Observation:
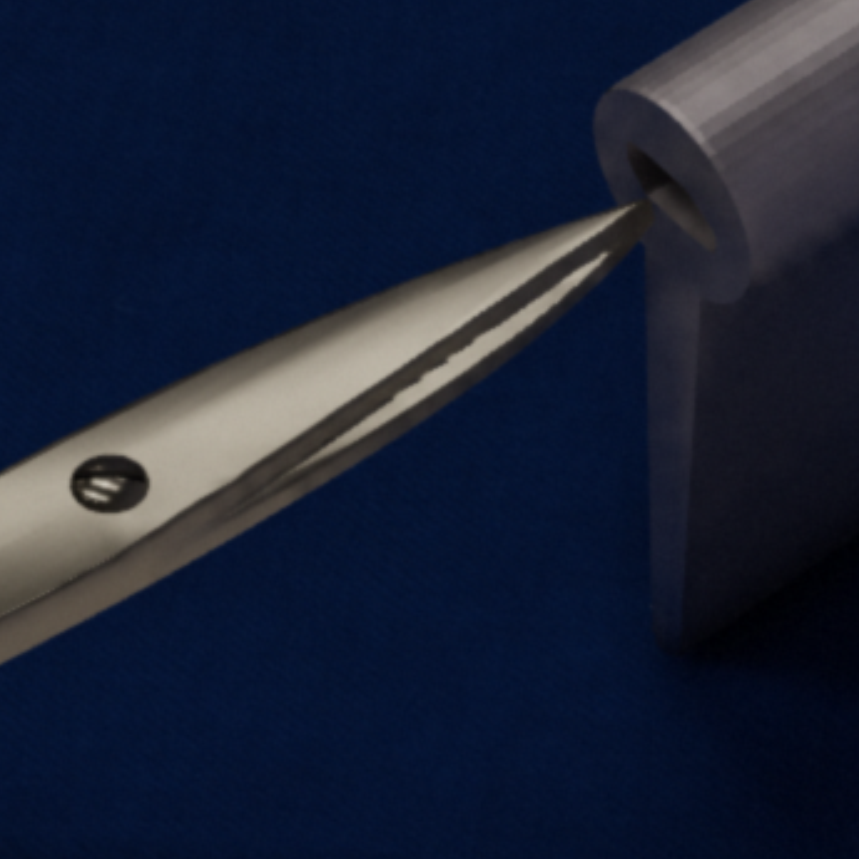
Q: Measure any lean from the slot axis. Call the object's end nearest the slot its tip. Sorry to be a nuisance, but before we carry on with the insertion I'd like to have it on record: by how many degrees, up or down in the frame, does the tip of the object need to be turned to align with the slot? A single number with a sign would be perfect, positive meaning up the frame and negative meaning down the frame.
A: +3°
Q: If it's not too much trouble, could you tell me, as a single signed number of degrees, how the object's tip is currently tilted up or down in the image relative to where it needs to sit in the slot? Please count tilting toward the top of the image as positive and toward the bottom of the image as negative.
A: -3°
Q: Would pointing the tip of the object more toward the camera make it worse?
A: No
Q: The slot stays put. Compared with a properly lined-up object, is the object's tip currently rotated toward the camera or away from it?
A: The tip is rotated 5° away from the camera.
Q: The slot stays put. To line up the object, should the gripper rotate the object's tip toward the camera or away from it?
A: Rotate the tip 5° toward the camera.
